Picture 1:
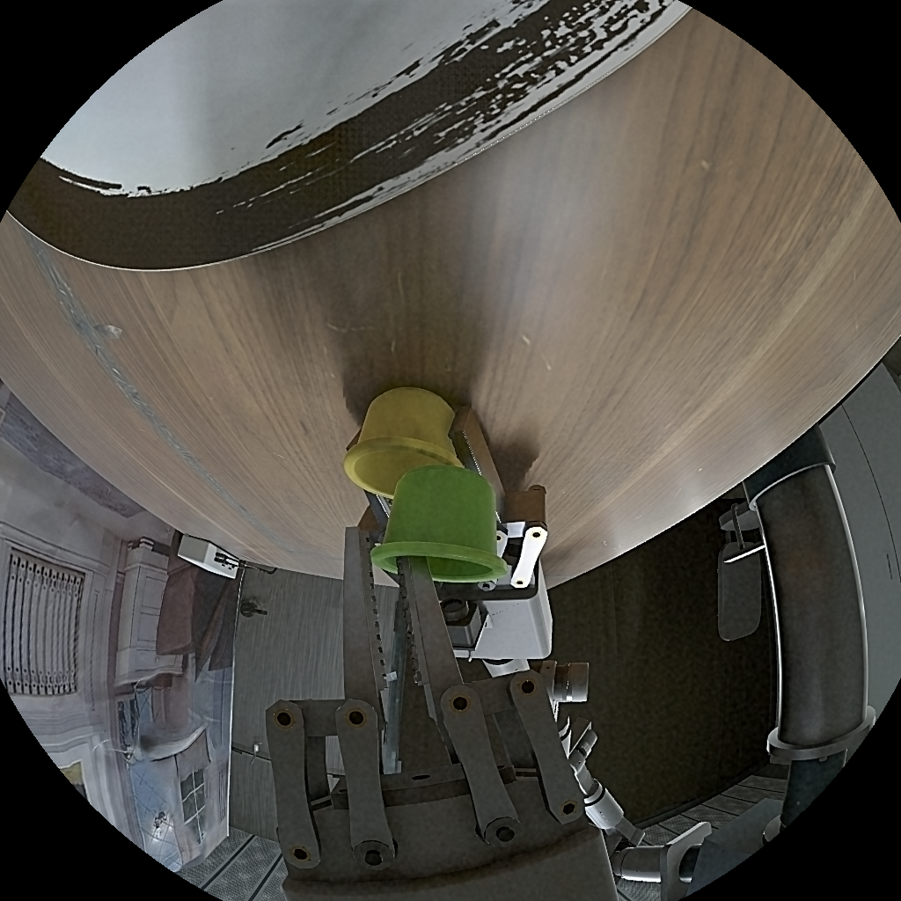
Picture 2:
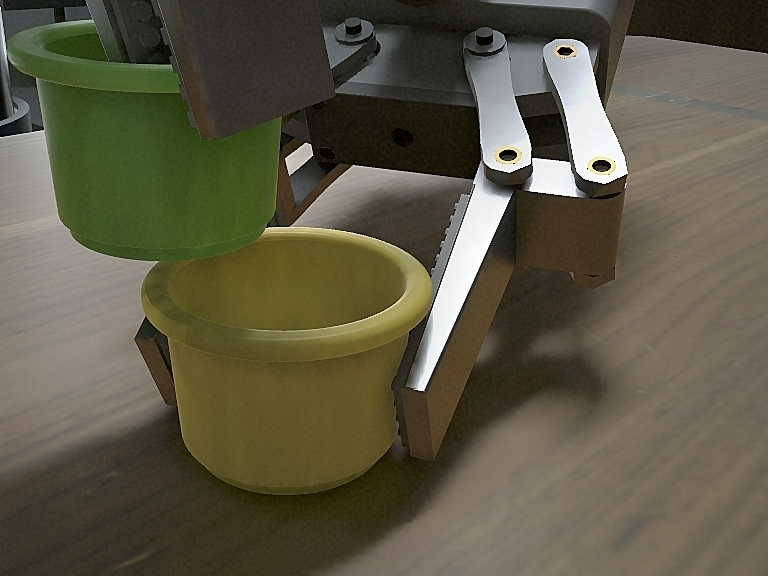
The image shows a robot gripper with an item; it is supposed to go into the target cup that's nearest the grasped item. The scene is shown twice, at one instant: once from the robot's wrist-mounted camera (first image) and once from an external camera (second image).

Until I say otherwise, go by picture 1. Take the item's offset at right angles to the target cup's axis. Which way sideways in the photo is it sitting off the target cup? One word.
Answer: right

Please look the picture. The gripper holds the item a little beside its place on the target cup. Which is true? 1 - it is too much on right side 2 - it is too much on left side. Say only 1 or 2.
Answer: 1

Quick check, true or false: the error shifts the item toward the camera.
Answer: True

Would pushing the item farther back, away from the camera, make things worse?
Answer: No
